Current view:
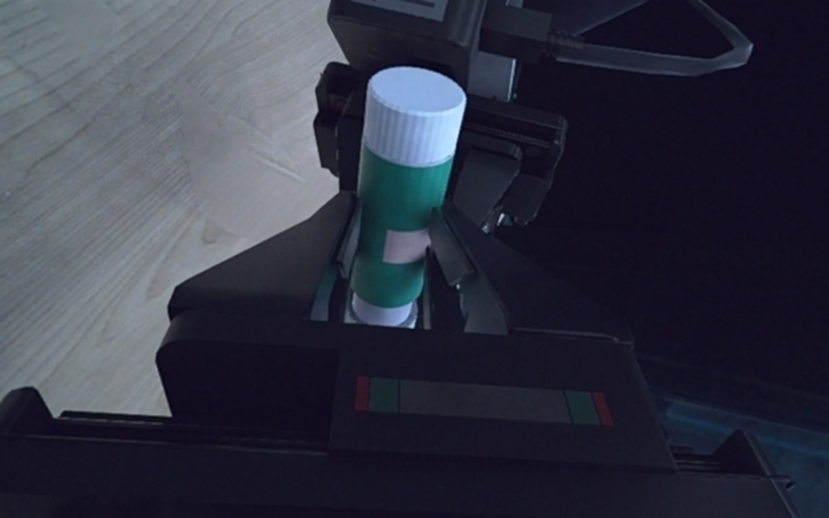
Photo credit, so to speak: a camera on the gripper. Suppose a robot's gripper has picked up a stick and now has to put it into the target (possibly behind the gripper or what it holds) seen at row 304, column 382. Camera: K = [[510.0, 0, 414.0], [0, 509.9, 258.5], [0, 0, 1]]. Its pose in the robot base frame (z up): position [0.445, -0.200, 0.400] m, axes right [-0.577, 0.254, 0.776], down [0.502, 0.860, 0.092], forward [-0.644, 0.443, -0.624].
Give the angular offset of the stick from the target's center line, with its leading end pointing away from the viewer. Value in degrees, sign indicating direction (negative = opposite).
0

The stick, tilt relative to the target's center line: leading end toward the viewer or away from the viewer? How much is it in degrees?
0°

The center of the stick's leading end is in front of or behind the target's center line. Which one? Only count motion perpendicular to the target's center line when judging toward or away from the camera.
in front

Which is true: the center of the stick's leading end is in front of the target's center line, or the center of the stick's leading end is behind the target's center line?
in front

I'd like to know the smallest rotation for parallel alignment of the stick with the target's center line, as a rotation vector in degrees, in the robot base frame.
[0, 0, 0]

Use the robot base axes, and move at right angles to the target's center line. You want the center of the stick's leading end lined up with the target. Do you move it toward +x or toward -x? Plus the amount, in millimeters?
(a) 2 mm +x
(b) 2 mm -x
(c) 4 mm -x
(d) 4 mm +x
b

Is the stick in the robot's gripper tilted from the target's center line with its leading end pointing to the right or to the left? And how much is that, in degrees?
0°

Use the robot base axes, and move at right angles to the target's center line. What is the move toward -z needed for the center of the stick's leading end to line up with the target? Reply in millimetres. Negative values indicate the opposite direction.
1

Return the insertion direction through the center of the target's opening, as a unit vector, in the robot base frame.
[0.00, 0.87, -0.48]
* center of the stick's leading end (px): (382, 304)
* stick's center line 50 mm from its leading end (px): (401, 188)
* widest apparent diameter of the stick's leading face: 57 px
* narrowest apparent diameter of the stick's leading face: 44 px
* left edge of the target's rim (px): (352, 299)
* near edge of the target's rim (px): (378, 328)
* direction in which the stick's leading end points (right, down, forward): [-0.15, 0.71, 0.69]
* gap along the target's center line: 2 mm
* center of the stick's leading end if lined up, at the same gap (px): (383, 300)
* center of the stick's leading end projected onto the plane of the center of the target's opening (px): (381, 308)
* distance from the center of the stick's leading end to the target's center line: 2 mm
